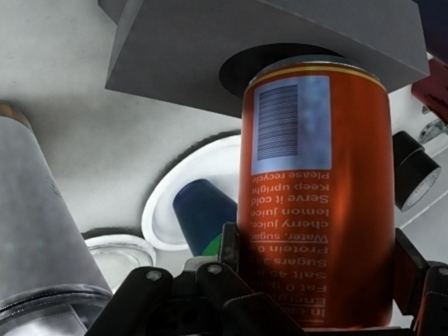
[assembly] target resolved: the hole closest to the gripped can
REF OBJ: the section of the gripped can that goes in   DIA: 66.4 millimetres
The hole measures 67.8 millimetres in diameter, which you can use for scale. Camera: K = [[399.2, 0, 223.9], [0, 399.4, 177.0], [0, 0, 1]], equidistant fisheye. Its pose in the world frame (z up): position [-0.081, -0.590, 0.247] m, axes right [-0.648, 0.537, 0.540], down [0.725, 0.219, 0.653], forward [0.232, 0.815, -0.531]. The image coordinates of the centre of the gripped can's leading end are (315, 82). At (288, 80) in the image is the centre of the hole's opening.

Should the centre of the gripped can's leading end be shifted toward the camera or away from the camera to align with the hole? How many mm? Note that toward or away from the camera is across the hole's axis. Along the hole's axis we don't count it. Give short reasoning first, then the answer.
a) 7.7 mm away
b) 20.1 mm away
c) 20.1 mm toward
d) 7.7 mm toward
Leading end at (315, 82), hole at (288, 80)
Gap along the axis ≈ 4.9 mm
Pushed straight in, it lands at (315, 72)
Its miss has a component of 7.5 px toward the camera
Scale that way ≈ 0.97 px/mm
Offset = 7.5 / 0.97 = 7.7 mm
Final answer: a
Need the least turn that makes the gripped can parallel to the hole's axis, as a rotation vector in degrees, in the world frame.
[0, 0, 0]
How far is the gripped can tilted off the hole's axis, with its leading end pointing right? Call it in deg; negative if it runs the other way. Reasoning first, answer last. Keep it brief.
Leading end at (315, 82)
50 mm back along its center line: (315, 189)
If it were straight, that would be at (315, 189)
The difference has a component of 0.4 px left
At about 2.35 px/mm, that's 0.4 / 2.35 = 0.2 mm
Its tail end leans asin(0.2 / 50) = 0° that way
Final answer: 0
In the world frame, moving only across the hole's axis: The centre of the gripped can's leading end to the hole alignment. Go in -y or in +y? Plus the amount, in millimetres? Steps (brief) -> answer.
Move right ≈ -12.9 mm, along [-0.67, 0.38, 0.65]
Move away from the camera ≈ 7.8 mm, along [0.27, 0.93, -0.26]
y: -12.9 × 0.38 + 7.8 × 0.93 = 2.4 mm
Final answer: +y, 2.4 mm
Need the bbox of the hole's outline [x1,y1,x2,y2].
[218, 43, 358, 107]
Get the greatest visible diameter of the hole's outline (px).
140 px
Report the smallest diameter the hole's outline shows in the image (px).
64 px
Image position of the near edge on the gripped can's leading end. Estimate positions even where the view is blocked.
(317, 51)
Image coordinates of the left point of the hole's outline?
(219, 81)
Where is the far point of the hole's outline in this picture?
(290, 107)
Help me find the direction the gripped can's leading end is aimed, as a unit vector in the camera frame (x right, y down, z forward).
[0.07, -0.98, 0.21]
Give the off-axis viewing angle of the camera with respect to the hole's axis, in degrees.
63°
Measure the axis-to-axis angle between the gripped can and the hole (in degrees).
1°
